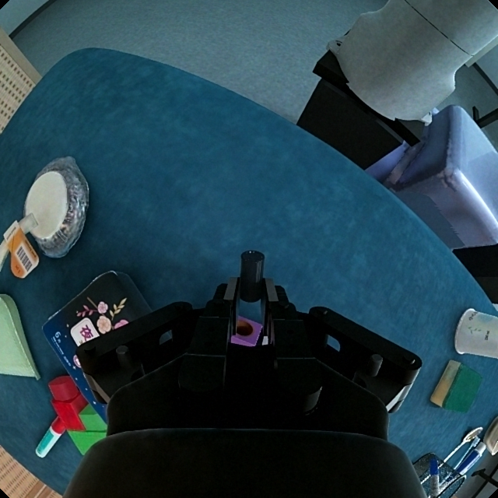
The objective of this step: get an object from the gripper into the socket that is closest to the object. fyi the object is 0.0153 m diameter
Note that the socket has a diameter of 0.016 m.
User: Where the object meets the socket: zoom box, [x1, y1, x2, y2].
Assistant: [190, 240, 310, 360]
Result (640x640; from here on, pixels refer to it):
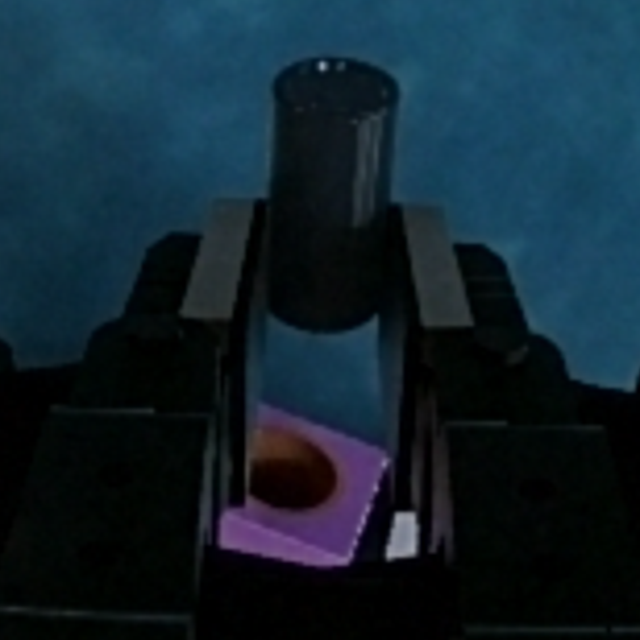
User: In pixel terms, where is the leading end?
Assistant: (322, 297)
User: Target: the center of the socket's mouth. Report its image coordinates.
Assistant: (284, 470)
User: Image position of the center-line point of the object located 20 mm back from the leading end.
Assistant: (331, 167)
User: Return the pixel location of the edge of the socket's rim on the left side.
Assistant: (232, 452)
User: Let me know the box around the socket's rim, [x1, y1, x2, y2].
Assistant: [230, 432, 337, 510]
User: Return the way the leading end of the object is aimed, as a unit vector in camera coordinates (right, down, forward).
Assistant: [-0.05, 0.89, 0.45]
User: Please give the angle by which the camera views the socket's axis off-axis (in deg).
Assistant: 46.2
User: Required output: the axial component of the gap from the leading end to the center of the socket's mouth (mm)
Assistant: 34.6
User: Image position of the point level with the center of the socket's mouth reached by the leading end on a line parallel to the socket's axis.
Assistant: (262, 477)
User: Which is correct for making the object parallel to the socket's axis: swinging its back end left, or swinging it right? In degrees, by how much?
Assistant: 10.8 degrees right
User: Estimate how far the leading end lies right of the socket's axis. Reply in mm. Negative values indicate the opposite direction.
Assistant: -2.6
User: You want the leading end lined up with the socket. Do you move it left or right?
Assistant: right
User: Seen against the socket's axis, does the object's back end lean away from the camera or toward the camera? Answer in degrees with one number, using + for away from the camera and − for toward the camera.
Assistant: -3.3
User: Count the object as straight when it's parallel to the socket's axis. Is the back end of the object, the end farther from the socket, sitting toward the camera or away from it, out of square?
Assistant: Toward the camera
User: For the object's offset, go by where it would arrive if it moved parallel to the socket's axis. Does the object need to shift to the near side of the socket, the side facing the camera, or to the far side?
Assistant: far
